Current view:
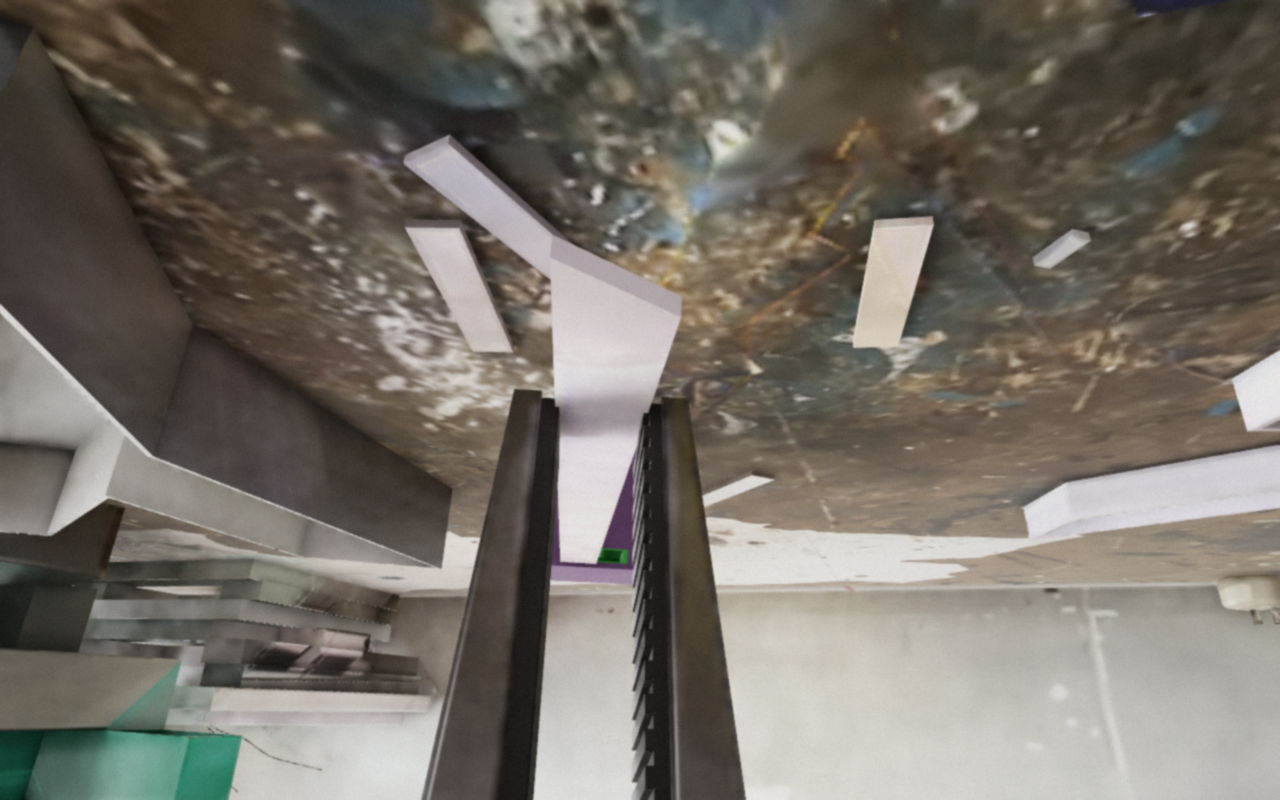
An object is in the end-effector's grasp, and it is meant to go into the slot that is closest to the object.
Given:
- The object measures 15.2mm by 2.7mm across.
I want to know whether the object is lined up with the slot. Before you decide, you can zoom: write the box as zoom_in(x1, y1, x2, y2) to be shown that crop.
zoom_in(480, 480, 640, 640)
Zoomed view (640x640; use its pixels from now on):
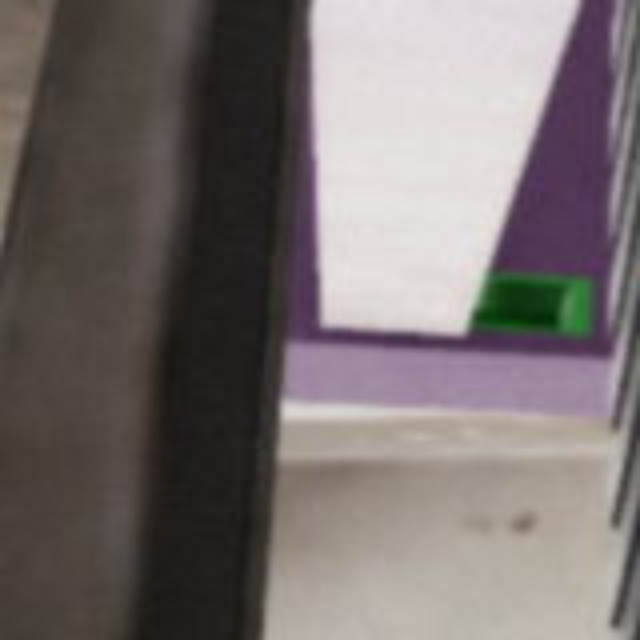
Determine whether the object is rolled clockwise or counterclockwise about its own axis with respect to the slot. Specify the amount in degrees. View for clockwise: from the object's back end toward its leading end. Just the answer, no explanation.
0°
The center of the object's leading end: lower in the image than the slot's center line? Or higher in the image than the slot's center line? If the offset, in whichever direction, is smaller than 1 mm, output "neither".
lower
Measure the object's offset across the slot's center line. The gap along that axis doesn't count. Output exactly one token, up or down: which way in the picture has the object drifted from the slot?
down
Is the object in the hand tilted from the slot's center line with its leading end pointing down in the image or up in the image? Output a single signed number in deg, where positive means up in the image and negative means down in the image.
3
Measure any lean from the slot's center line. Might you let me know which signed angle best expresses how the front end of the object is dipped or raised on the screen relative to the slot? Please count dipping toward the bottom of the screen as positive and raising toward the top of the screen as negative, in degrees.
-3°
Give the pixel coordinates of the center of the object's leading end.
(394, 317)
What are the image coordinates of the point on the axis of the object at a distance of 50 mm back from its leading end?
(404, 248)
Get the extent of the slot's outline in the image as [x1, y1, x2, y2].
[409, 274, 571, 328]
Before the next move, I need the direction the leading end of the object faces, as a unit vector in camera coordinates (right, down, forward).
[-0.10, 0.33, 0.94]
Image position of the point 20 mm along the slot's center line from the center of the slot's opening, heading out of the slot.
(501, 266)
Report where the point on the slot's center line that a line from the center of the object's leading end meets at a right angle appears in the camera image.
(493, 293)
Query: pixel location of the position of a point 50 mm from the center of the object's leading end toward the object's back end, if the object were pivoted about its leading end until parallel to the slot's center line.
(406, 220)
